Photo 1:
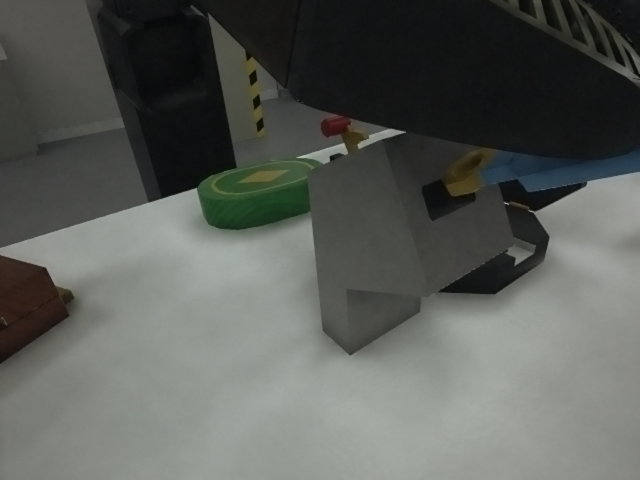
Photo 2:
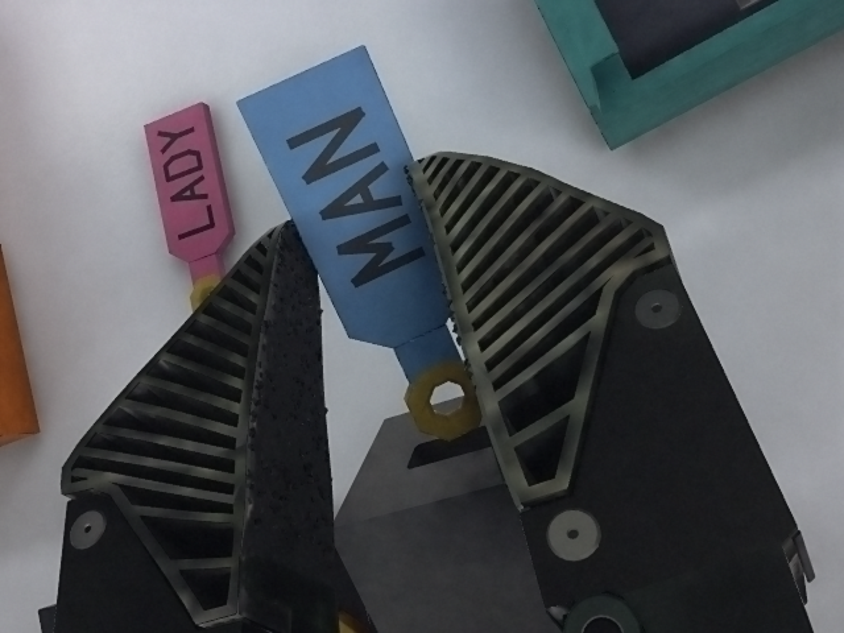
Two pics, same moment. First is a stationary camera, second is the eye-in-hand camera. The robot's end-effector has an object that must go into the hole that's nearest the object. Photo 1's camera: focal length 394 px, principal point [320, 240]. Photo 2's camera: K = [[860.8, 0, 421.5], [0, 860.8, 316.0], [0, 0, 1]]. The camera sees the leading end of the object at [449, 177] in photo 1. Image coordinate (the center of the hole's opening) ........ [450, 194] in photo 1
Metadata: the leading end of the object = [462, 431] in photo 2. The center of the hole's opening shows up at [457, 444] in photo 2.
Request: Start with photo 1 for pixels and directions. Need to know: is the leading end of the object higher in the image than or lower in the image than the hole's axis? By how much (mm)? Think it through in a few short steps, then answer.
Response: Leading end at [449, 177], hole at [450, 194]
Gap along the axis ≈ 4.5 mm
Pushed straight in, it lands at [436, 180]
Its miss has a component of 16.5 px up in the image
Scale that way ≈ 3.71 px/mm
Offset = 16.5 / 3.71 = 4.4 mm
Answer: Higher, 4.4 mm
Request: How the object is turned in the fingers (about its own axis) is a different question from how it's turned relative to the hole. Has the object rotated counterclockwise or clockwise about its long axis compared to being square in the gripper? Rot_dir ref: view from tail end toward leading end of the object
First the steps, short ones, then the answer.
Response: Across its leading end, its midline runs from [445, 171] to [453, 183]
Square in the fingers, that would run from [446, 169] to [452, 184]
So it's rolled about 16° counterclockwise
Answer: Counterclockwise
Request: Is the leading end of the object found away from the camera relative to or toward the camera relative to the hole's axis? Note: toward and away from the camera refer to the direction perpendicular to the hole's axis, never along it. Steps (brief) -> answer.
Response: Photo 1: leading end at [449, 177], hole at [450, 194]
Photo 2: leading end at [462, 431], hole at [457, 444]
Let g be the gap along the axis, d the offset away from photo 1's camera, and s the offset downward in photo 1
s ≈ -4.4 mm
In photo 1 it looks 0.6 mm out along the axis: 0.75 g + 0.66 d + 0.02 s = 0.6
In photo 2 it looks 1.7 mm across the axis (right is positive): -0.89 d + 0.46 s = 1.7
Solving: g = 4.6 mm, d = -4.2 mm
Answer: Toward
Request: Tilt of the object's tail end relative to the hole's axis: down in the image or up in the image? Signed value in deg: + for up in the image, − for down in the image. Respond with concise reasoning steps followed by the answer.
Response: Leading end at [449, 177]
10 mm back along its center line: [482, 168]
If it were straight, that would be at [482, 169]
The difference has a component of 0.8 px up in the image
At about 4.27 px/mm, that's 0.8 / 4.27 = 0.2 mm
Its tail end leans asin(0.2 / 10) = 1° that way, so its leading end points down in the image
Answer: 1
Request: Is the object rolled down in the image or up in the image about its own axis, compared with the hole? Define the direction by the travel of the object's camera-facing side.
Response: Down
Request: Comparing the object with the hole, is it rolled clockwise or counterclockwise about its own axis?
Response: Counterclockwise
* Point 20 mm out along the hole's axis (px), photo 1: [518, 181]
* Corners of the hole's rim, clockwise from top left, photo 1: [420, 187], [467, 168], [476, 200], [430, 222]
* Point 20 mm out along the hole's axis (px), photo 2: [416, 350]
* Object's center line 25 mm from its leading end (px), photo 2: [406, 308]
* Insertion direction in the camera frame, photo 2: [0.38, 0.89, 0.26]
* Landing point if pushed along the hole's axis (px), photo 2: [471, 452]
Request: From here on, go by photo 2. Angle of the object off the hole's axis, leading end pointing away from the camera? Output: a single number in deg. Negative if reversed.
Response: 1
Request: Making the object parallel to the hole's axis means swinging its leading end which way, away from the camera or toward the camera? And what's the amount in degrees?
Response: Toward, 1°
